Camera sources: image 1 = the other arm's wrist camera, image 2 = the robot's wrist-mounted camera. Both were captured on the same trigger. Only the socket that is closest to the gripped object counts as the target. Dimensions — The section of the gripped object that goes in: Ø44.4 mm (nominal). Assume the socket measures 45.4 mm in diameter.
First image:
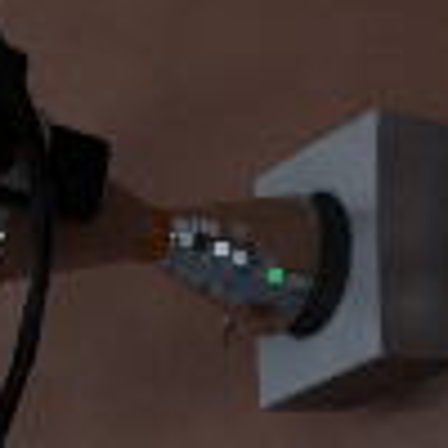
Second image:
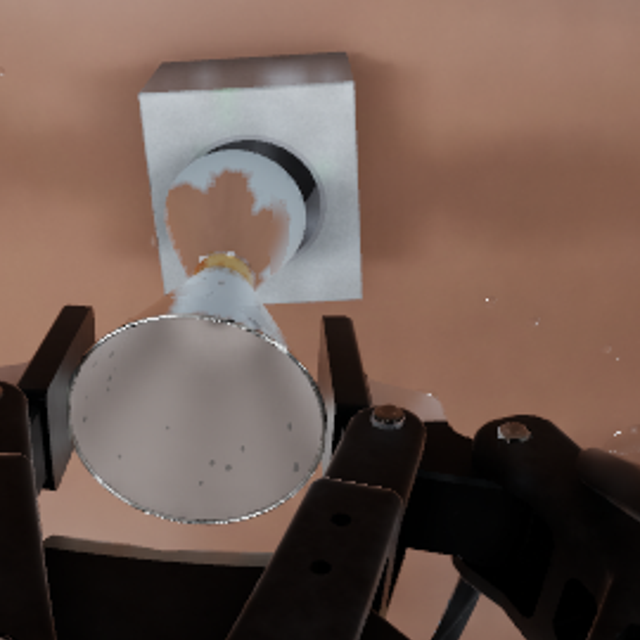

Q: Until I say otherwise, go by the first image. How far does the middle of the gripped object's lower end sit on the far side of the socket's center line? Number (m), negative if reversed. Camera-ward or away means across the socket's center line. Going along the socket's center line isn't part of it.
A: 0.0042
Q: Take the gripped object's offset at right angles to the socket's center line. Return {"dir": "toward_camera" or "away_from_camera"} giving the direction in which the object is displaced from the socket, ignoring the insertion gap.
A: {"dir": "away_from_camera"}
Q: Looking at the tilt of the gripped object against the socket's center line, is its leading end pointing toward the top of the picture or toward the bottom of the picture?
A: down
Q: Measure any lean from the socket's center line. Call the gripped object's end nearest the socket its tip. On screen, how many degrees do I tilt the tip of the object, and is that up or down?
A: 6°, up
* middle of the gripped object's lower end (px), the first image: (279, 265)
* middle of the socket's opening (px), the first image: (309, 264)
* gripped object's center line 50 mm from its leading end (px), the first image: (159, 236)
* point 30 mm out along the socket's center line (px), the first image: (239, 257)
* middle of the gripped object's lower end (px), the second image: (234, 217)
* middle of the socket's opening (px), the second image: (250, 205)
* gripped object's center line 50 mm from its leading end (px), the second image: (222, 282)
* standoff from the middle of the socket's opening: 0.0100 m
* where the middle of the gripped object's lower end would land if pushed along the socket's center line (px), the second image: (237, 204)
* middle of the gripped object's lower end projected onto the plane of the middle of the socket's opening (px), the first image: (302, 267)
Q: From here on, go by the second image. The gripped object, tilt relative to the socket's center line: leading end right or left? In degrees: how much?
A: 0°
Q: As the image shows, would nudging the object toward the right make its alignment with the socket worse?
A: No
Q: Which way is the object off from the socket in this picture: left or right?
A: left
